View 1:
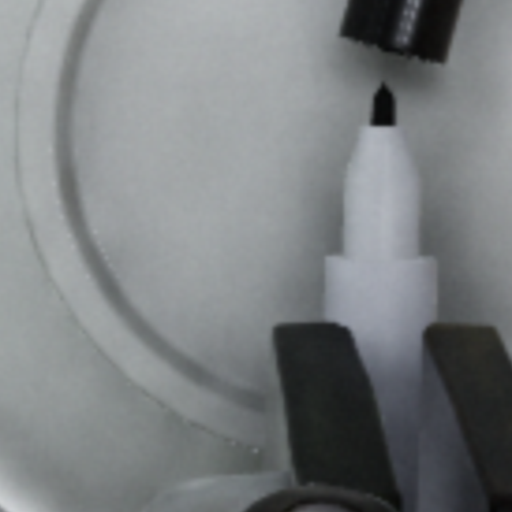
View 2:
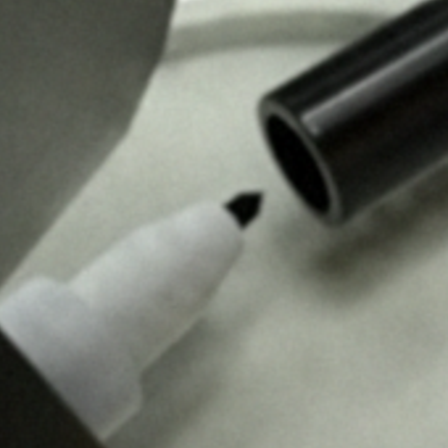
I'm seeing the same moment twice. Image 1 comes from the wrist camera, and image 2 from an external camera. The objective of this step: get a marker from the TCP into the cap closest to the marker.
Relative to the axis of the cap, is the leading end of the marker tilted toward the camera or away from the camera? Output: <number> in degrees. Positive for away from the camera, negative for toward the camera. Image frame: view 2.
12

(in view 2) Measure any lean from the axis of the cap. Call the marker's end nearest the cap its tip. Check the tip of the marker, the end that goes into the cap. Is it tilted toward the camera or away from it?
Away from it

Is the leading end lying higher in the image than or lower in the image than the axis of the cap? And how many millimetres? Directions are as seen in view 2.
lower, 0.4 mm

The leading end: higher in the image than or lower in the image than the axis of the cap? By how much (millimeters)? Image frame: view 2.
lower, 0.4 mm

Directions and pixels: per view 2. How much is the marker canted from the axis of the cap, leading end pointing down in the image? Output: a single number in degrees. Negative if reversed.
-8

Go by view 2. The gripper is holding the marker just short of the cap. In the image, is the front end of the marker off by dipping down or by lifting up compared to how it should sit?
up
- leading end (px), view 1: (383, 81)
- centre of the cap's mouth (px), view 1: (391, 51)
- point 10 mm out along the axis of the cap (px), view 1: (361, 158)
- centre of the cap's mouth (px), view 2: (298, 163)
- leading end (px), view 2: (264, 190)
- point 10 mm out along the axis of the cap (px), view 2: (167, 243)
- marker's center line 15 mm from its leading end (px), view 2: (93, 335)
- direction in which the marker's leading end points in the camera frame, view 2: [0.61, -0.47, 0.64]
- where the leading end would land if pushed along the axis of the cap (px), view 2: (300, 168)
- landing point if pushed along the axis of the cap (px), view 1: (391, 52)

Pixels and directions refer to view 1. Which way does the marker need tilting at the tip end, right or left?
Right
